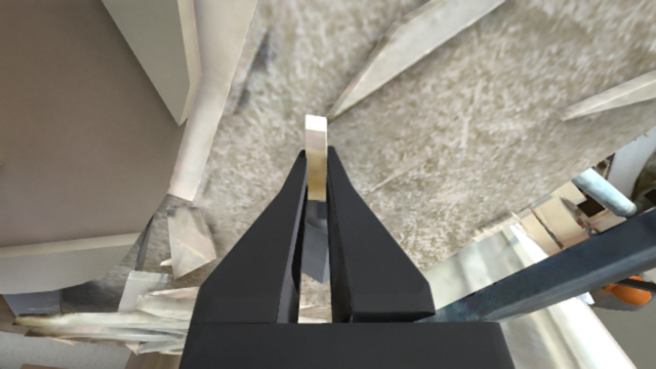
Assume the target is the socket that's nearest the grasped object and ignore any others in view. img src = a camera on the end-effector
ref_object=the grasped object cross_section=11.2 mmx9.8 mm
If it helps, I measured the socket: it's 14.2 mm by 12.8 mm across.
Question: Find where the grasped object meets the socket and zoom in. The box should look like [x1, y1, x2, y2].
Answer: [250, 110, 370, 230]
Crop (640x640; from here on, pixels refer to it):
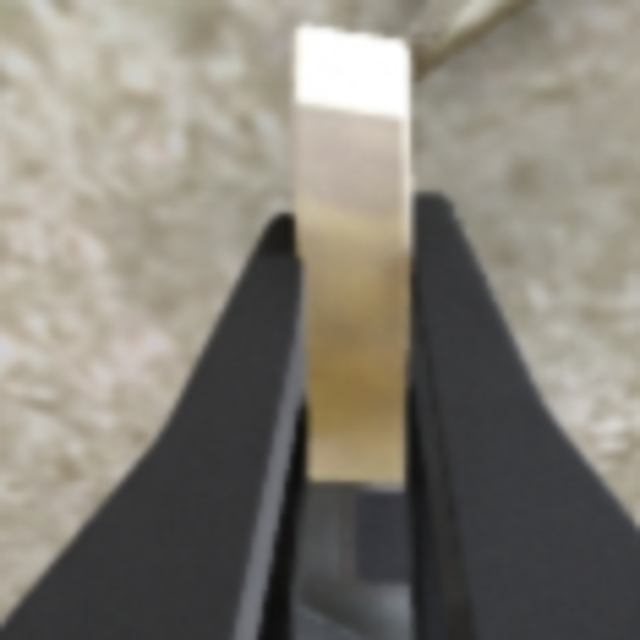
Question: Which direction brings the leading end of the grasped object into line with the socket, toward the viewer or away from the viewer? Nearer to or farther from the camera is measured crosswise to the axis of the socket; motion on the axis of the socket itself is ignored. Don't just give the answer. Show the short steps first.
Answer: Leading end at (360, 448), socket at (421, 538)
Gap along the axis ≈ 8.3 mm
Pushed straight in, it lands at (355, 504)
Its miss has a component of 26.4 px away from the viewer
Scale that way ≈ 7.02 px/mm
Offset = 26.4 / 7.02 = 3.8 mm
Answer: Toward
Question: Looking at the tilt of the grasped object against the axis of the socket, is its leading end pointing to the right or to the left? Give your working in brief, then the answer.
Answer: Leading end at (360, 448)
30 mm back along its center line: (356, 228)
If it were straight, that would be at (381, 202)
The difference has a component of 21.0 px to the left
At about 11.64 px/mm, that's 21.0 / 11.64 = 1.8 mm
Its back end leans asin(1.8 / 30) = 3° that way, so its leading end points to the right
Answer: Right
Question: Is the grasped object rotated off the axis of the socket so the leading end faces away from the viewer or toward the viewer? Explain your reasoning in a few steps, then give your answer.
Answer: If it were straight, the grasped object would be seen about 46° from end-on
It's seen about 39° from end-on
Its back end leans 46 - 39 = 7° toward the viewer, so its leading end points away from the viewer
Answer: Away
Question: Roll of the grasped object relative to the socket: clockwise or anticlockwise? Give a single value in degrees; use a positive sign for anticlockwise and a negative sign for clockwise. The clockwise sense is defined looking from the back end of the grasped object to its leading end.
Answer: 0
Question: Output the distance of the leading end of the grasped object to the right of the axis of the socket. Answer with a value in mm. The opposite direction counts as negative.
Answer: -7.3
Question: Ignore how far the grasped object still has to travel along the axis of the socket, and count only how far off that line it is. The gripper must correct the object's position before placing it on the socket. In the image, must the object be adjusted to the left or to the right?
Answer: To the right
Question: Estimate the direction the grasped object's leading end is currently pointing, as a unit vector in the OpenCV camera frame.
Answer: [-0.02, 0.65, 0.76]
